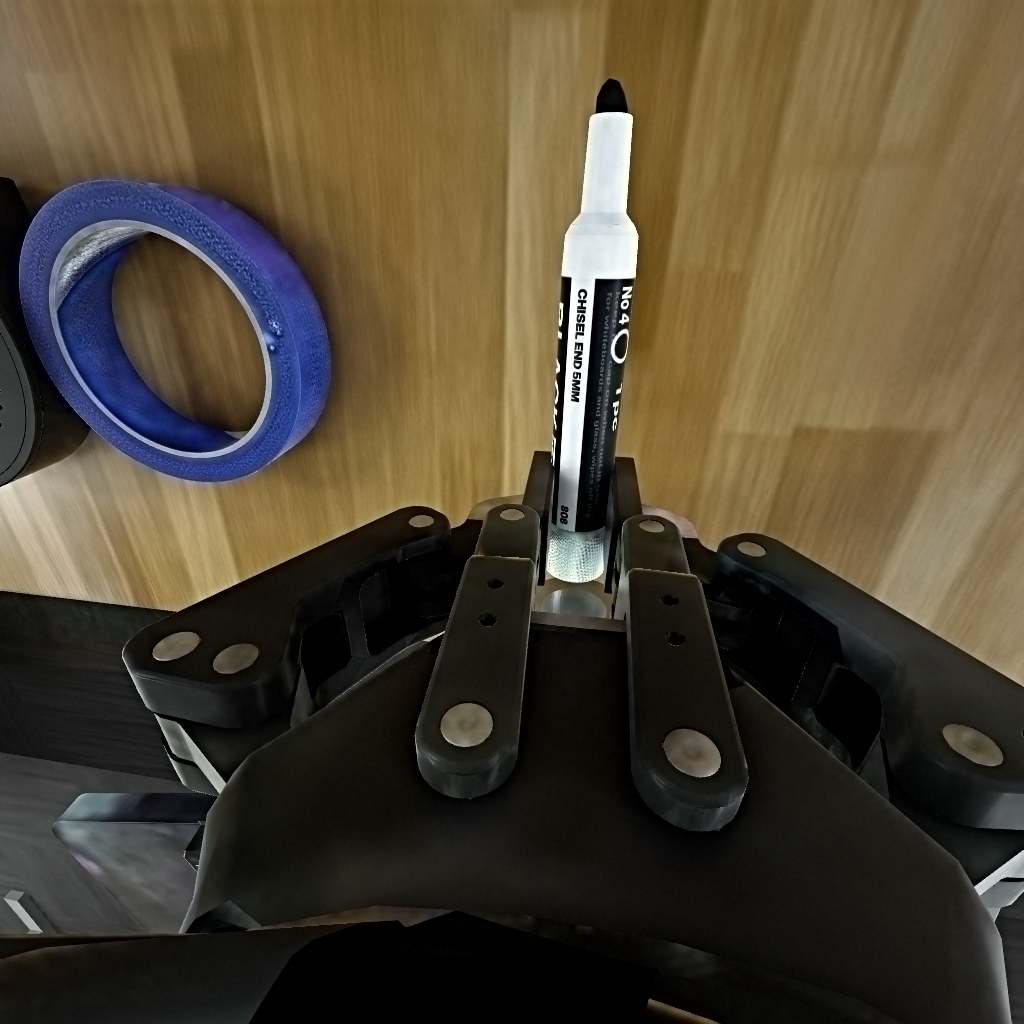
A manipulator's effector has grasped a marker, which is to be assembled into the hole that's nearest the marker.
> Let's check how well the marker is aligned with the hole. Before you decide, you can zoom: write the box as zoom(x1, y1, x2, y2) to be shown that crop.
zoom(400, 350, 800, 750)
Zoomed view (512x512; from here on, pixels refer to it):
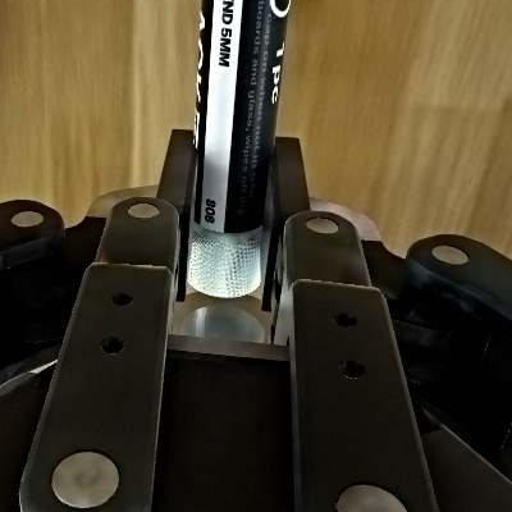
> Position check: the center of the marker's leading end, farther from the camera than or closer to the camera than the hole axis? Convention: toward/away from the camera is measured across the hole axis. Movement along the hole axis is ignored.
farther
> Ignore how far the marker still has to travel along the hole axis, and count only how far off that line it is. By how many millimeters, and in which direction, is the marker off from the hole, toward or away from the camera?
6.5 mm away from the camera
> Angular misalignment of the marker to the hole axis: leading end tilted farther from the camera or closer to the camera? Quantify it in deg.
0°
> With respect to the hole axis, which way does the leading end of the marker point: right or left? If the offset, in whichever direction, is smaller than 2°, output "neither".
neither
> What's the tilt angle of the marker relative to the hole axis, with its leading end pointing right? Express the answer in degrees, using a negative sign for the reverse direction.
-1
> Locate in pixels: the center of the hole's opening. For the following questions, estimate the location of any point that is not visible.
[222, 330]
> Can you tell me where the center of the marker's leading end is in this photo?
[222, 276]
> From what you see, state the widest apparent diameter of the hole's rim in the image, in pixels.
84
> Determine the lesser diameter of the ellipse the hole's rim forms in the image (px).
53
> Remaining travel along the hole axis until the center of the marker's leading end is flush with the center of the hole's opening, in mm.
11.3 mm
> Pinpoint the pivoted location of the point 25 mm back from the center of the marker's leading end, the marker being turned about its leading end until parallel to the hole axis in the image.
[228, 182]
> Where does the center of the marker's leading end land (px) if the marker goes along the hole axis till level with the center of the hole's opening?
[220, 313]
